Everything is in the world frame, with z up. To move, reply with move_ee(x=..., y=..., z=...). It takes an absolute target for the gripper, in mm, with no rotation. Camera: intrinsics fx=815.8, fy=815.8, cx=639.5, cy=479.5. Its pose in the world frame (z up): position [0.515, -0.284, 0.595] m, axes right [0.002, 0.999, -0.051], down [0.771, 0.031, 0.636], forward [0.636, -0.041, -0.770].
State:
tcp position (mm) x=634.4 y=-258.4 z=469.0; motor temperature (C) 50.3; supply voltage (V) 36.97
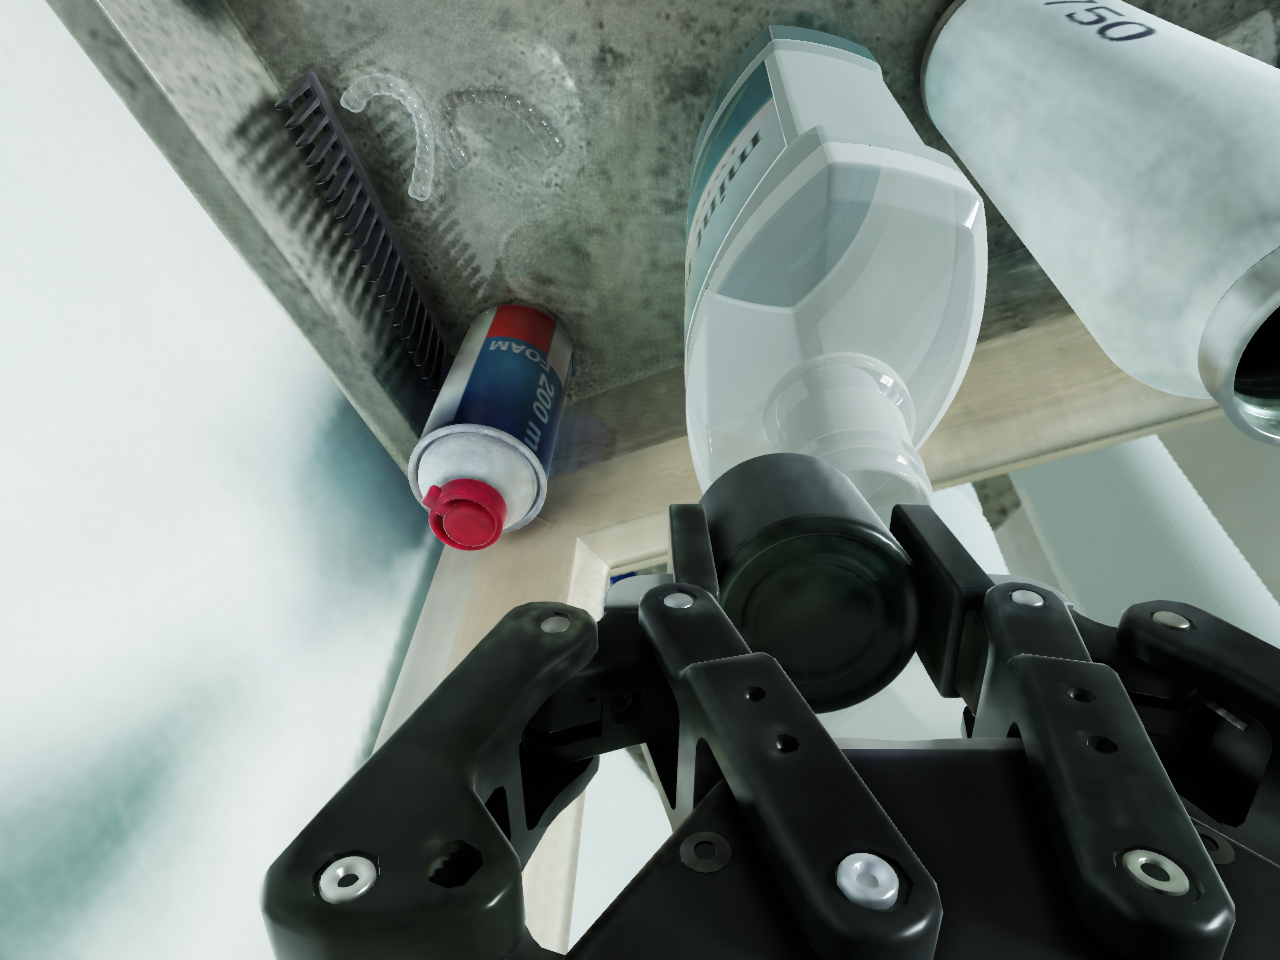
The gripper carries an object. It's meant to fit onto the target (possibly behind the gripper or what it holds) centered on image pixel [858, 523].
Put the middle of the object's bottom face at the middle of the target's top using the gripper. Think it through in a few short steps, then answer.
Now at x=634.4 y=-258.4 z=469.0
Move by x=2.1 y=19.8 z=-8.1
x: 634.4 + 2.1 = 636.5
y: -258.4 + 19.8 = -238.6
z: 469.0 - 8.1 = 460.9
Final answer: move_ee(x=636.5, y=-238.6, z=460.9)
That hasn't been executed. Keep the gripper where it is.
move_ee(x=634.4, y=-258.4, z=469.0)
